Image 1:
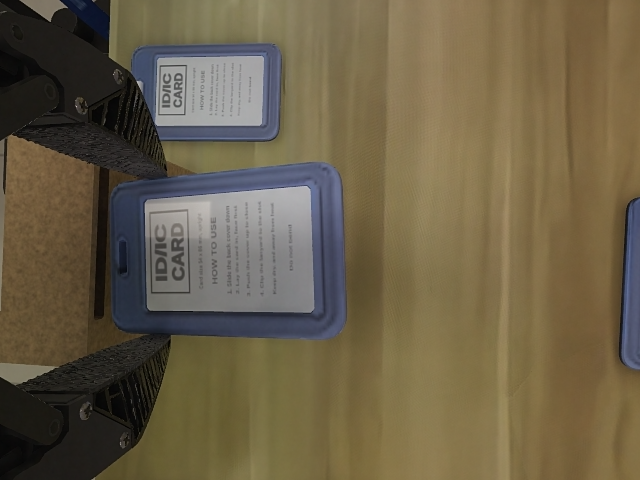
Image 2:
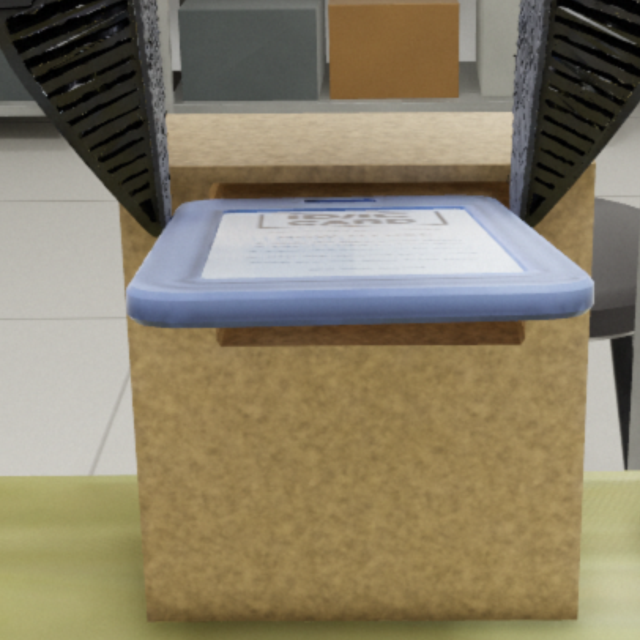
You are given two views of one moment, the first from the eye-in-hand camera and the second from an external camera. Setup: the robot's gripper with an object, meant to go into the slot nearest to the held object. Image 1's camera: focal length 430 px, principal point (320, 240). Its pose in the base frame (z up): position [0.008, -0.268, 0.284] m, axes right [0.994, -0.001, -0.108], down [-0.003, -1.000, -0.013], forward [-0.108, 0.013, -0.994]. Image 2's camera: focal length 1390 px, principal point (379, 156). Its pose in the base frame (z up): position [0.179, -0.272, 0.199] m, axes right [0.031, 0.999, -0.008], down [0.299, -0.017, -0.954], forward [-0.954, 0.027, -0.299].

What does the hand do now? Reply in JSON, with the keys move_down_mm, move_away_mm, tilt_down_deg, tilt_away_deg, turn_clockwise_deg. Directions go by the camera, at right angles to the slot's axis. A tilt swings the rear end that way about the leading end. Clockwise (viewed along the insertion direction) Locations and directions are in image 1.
{"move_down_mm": -6.7, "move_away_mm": -0.4, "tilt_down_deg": 4, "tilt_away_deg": 12, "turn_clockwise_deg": 0}
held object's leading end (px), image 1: (113, 257)
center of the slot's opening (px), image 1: (101, 242)
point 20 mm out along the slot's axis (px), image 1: (142, 244)
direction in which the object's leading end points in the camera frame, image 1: [-0.95, 0.04, 0.31]
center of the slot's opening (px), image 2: (369, 198)
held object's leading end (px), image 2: (338, 208)
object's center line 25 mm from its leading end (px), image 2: (342, 223)
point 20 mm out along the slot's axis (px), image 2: (367, 229)
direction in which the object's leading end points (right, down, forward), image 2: [-0.06, -0.09, 0.99]
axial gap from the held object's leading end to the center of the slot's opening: 0.0058 m
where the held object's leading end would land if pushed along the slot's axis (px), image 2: (338, 199)
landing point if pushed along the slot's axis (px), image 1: (101, 257)
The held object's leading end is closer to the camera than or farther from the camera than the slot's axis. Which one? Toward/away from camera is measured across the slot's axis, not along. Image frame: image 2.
farther
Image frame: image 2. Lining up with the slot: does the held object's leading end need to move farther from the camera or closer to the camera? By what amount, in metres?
0.0007 m closer
